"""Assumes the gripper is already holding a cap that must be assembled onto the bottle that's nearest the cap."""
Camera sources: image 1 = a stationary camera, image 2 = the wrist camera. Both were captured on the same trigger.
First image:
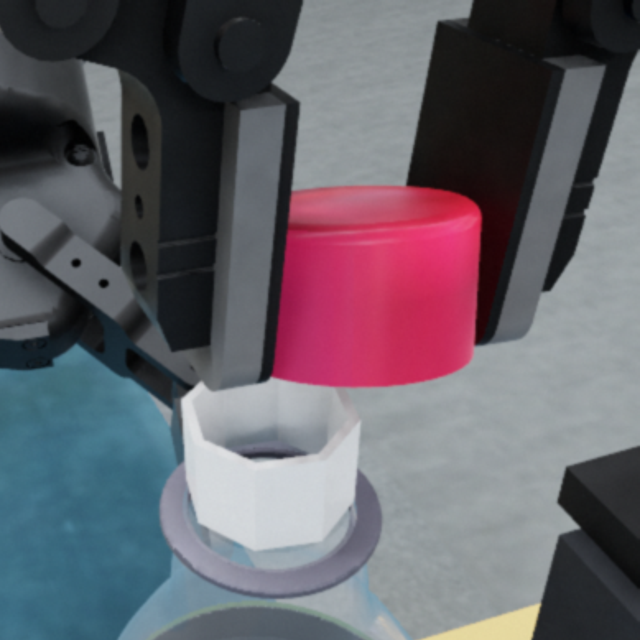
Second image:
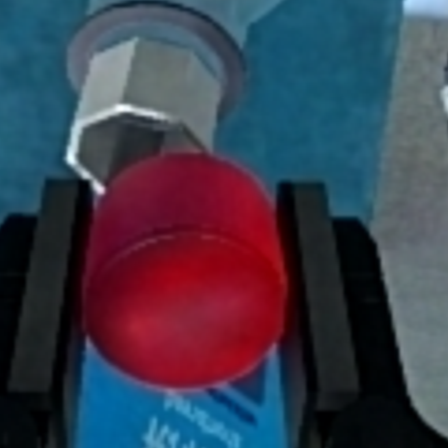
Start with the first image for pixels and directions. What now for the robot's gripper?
Tilt the cap's back end 20° closer to the camera, pivoting on its leading end. Shift the cap 10.1 mm left. Then slide it straight on.
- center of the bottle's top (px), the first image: (268, 409)
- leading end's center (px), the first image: (348, 347)
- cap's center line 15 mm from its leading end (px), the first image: (350, 235)
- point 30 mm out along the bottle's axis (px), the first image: (269, 225)
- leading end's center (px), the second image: (183, 234)
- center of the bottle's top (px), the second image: (137, 156)
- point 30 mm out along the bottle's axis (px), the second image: (103, 316)
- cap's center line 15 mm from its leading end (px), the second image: (184, 295)
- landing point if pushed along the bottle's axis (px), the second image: (192, 180)
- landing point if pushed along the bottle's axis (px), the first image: (344, 411)

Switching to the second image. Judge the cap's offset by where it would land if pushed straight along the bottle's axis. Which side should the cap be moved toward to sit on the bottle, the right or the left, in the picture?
left

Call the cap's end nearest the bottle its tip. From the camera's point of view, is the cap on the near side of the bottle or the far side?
The far side.

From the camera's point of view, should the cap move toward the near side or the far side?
Toward the near side.
